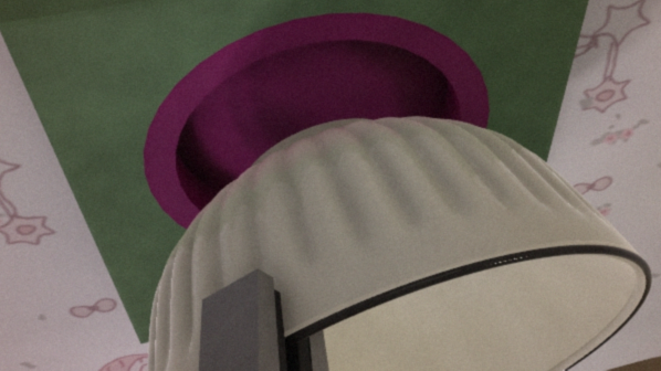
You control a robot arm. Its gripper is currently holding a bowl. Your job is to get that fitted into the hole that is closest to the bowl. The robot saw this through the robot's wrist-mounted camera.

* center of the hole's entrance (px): x=322, y=151
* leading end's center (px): x=322, y=173
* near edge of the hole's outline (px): x=294, y=46
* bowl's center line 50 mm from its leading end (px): x=389, y=342
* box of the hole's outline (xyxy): [175, 40, 460, 237]
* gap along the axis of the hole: 7 mm
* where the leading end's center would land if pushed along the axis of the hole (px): x=317, y=153
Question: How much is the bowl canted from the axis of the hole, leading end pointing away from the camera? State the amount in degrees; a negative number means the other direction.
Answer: -8
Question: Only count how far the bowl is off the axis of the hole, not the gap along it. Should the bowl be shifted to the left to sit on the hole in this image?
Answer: No
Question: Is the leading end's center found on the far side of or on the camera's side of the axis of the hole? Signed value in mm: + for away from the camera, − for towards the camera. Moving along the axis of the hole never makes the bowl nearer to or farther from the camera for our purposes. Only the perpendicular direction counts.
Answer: +1
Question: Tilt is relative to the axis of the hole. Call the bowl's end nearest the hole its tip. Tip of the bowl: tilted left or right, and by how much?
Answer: Left by 6°
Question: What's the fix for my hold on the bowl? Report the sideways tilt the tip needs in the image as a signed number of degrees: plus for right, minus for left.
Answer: 6°
